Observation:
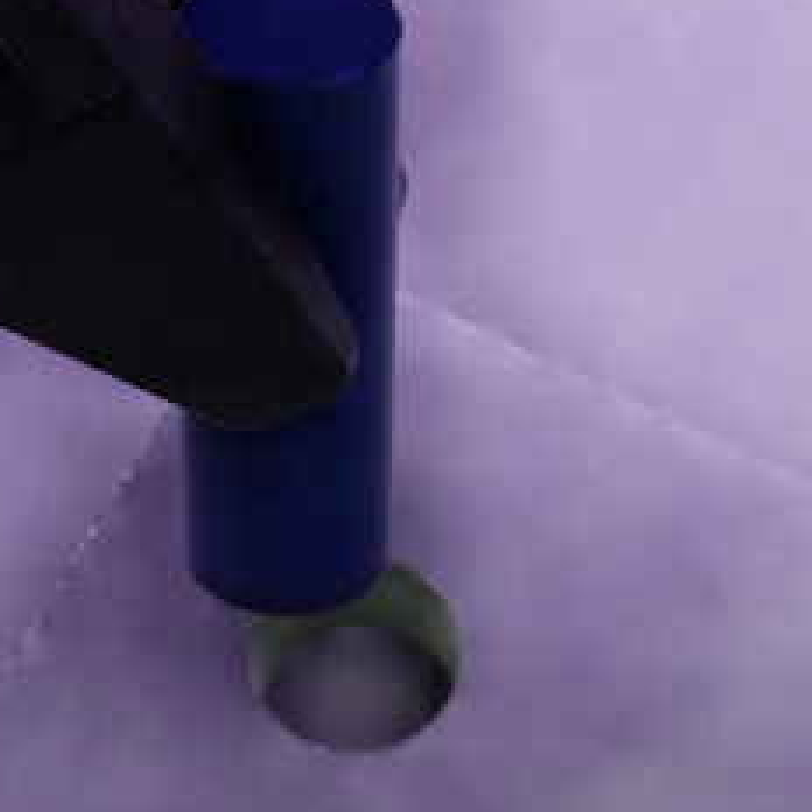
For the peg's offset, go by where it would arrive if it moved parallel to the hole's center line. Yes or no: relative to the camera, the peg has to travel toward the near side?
Yes

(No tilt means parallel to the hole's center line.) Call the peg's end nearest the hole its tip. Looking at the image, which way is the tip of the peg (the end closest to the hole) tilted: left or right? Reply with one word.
left

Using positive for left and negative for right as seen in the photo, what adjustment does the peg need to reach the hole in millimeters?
-4.7 mm

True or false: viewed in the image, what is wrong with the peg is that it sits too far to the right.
False

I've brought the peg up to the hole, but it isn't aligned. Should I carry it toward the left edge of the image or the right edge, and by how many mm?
The right edge, 4.7 mm

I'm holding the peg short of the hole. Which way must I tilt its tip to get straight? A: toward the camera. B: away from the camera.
B
